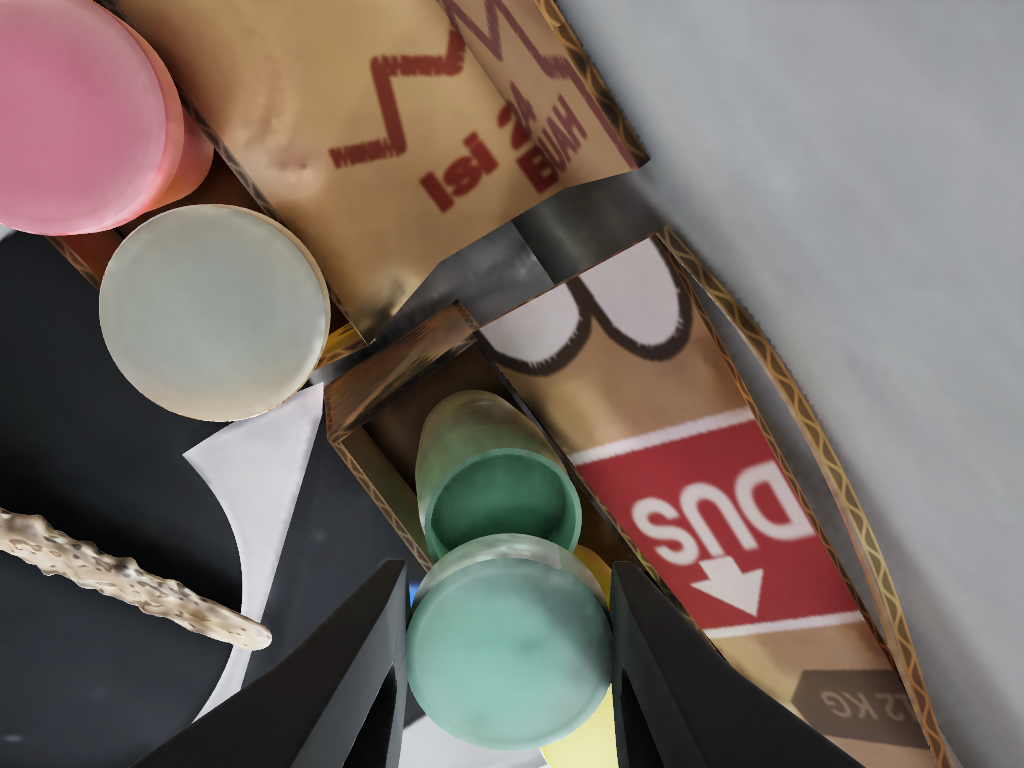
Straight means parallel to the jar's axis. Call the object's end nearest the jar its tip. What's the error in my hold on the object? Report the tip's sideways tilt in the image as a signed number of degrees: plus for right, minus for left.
8°
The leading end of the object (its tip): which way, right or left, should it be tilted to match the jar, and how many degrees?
Left, 8°
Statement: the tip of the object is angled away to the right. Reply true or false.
true
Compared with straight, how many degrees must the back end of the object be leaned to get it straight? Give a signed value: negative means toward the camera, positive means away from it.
+5°
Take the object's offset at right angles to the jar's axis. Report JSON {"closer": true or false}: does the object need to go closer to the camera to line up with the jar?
{"closer": true}
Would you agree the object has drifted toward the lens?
No
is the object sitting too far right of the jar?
no
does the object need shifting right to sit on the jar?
yes
